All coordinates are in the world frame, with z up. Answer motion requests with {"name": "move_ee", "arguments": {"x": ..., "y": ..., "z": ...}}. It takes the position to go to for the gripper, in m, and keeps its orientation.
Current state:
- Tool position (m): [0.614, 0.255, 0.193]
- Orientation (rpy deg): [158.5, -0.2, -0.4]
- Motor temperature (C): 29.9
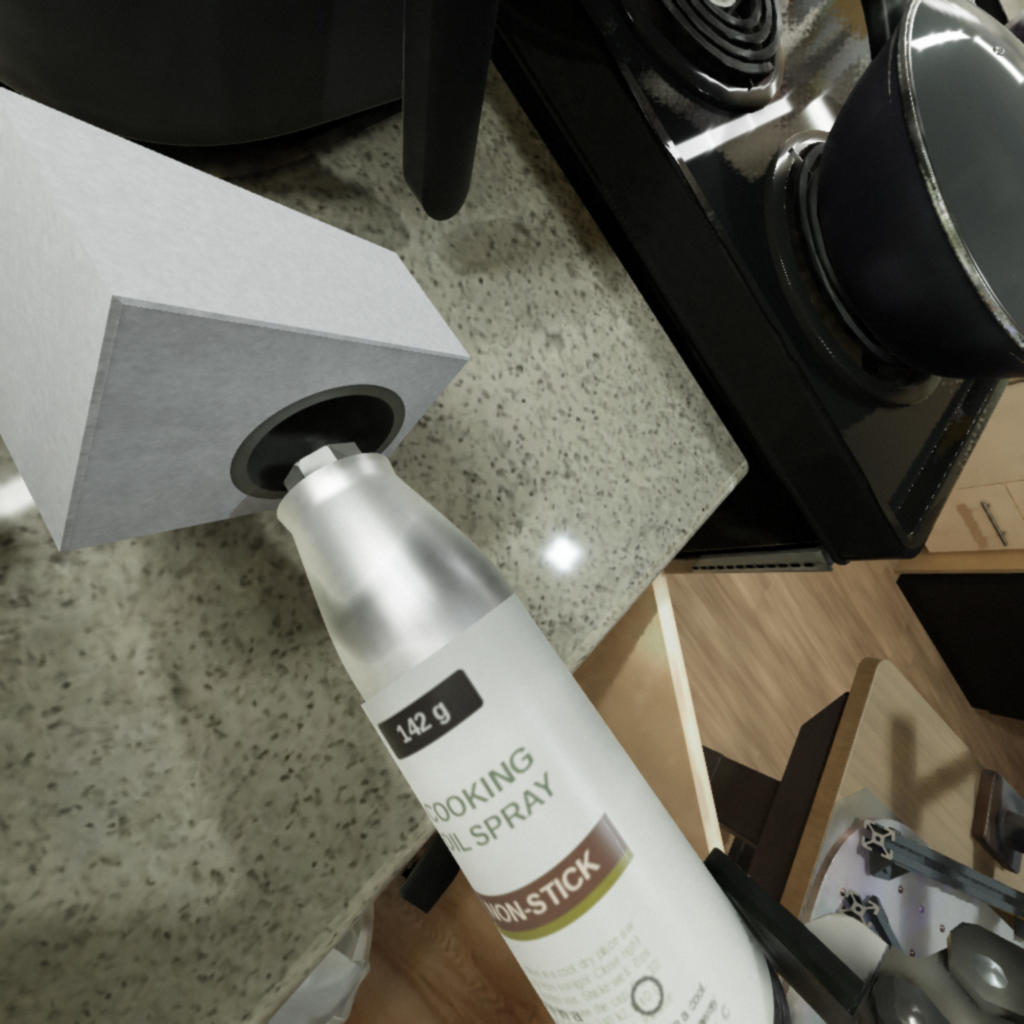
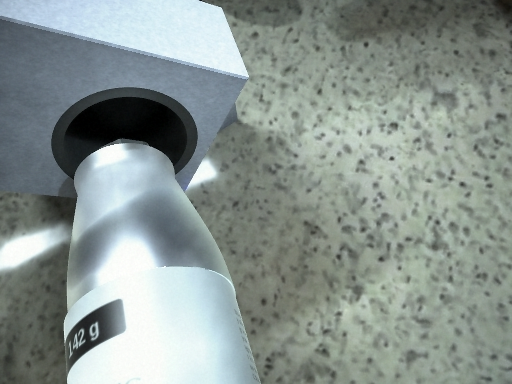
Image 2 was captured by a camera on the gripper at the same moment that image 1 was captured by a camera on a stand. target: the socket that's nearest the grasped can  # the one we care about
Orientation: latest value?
[158.5, -0.2, -0.4]
